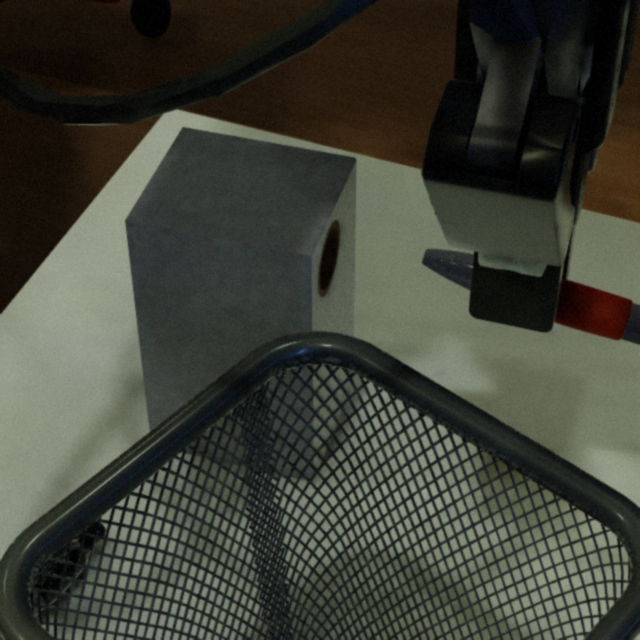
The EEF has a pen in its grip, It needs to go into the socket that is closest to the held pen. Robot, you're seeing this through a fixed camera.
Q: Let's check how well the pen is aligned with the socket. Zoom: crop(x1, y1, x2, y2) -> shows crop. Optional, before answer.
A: crop(260, 130, 510, 380)
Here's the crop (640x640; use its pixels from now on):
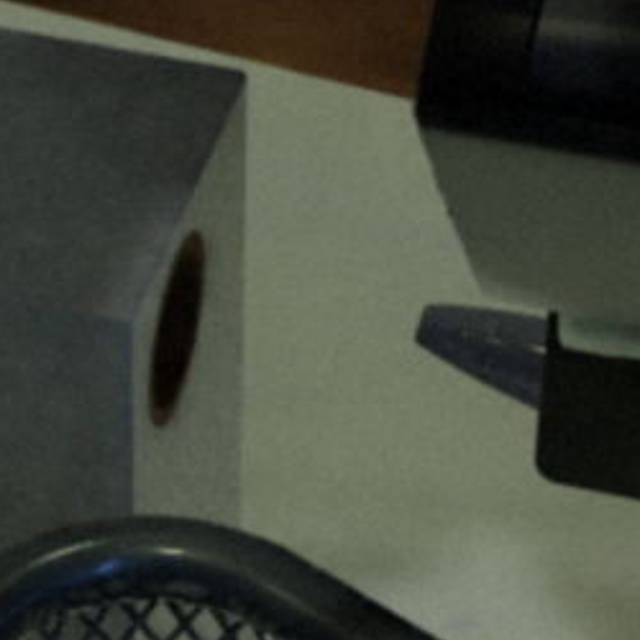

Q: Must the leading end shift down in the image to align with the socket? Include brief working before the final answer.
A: Leading end at (419, 322), socket at (177, 329)
Gap along the axis ≈ 23.8 mm
Pushed straight in, it lands at (194, 279)
Its miss has a component of 52.1 px up in the image
Scale that way ≈ 9.77 px/mm
Offset = 52.1 / 9.77 = 5.3 mm
Final answer: Yes

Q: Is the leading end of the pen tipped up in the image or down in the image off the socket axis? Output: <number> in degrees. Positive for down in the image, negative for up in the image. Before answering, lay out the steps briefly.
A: Leading end at (419, 322)
10 mm back along its center line: (513, 352)
If it were straight, that would be at (516, 341)
The difference has a component of 11.6 px down in the image
At about 9.89 px/mm, that's 11.6 / 9.89 = 1.2 mm
Its back end leans asin(1.2 / 10) = 7° that way, so its leading end points up in the image
Final answer: -7

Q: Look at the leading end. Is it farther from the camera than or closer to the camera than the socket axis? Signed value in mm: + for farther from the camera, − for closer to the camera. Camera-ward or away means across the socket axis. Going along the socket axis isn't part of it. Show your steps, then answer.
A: Leading end at (419, 322), socket at (177, 329)
Gap along the axis ≈ 23.8 mm
Pushed straight in, it lands at (194, 279)
Its miss has a component of 7.6 px farther from the camera
Scale that way ≈ 2.08 px/mm
Offset = 7.6 / 2.08 = 3.7 mm
Final answer: 3.7

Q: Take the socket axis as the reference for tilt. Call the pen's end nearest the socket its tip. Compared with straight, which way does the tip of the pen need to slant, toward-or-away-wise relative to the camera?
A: Away from the camera

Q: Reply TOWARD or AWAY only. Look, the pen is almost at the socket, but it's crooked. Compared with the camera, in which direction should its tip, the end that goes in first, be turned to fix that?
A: AWAY
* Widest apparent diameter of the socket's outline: 166 px
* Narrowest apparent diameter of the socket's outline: 35 px
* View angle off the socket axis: 78°
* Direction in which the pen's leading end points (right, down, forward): [-0.95, -0.31, 0.11]
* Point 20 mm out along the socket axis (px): (367, 366)
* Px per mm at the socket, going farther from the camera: 2.1
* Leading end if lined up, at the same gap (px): (404, 373)
